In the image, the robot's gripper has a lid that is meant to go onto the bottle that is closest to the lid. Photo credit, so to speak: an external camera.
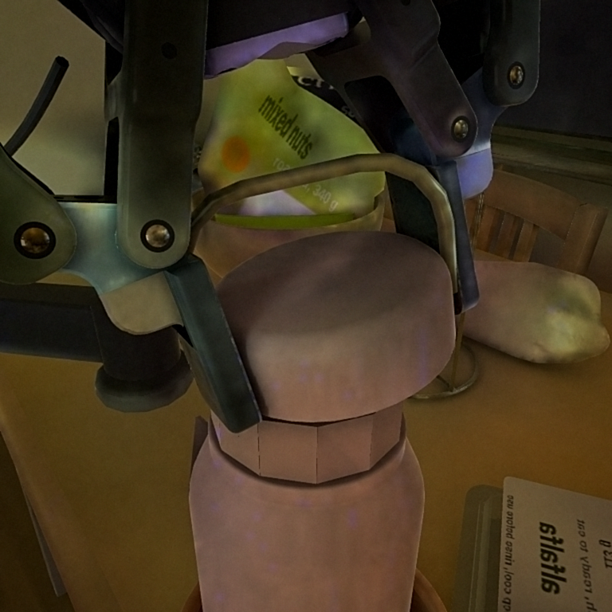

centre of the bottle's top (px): (307,362)
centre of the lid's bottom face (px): (335,343)
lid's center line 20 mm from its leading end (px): (320,273)
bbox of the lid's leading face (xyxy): [221, 286, 455, 423]
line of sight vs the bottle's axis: 57°
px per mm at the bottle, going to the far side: 2.0
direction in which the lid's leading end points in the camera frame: [0.19, 0.86, 0.48]
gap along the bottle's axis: 8.1 mm
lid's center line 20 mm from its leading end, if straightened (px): (337,271)
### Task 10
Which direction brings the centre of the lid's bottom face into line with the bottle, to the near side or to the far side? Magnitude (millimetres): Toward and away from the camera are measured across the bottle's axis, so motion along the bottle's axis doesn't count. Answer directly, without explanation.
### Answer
3.4 mm to the far side
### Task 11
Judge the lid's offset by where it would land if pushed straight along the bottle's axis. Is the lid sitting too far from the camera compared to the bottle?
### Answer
No
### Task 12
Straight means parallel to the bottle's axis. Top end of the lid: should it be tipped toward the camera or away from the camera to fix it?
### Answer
away
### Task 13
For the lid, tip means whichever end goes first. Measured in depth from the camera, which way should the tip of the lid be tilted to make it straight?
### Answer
Toward the camera
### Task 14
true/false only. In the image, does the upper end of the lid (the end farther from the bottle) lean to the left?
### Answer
true
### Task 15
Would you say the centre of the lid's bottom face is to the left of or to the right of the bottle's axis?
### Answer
right
